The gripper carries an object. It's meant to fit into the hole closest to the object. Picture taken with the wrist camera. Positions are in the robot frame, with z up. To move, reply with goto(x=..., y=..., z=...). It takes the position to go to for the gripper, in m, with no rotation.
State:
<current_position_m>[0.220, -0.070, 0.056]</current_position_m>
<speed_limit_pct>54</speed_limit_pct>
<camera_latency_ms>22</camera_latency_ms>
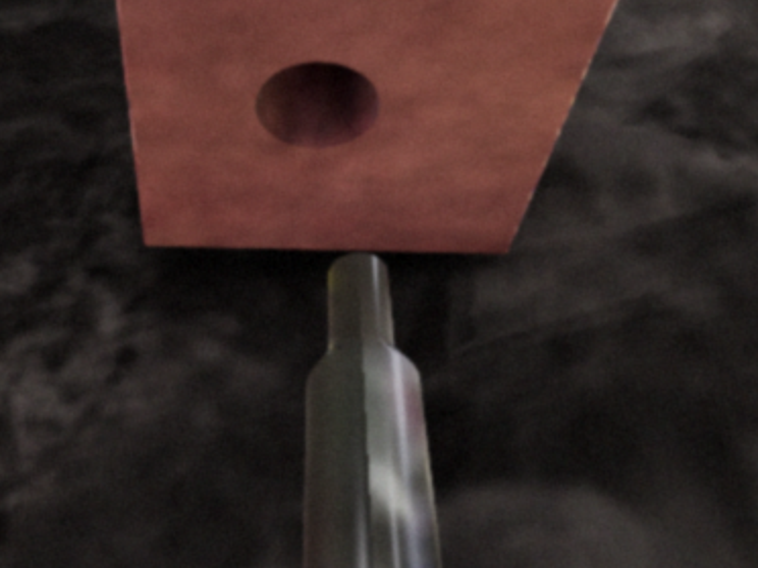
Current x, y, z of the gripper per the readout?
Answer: [0.220, -0.070, 0.056]
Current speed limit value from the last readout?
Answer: 54%
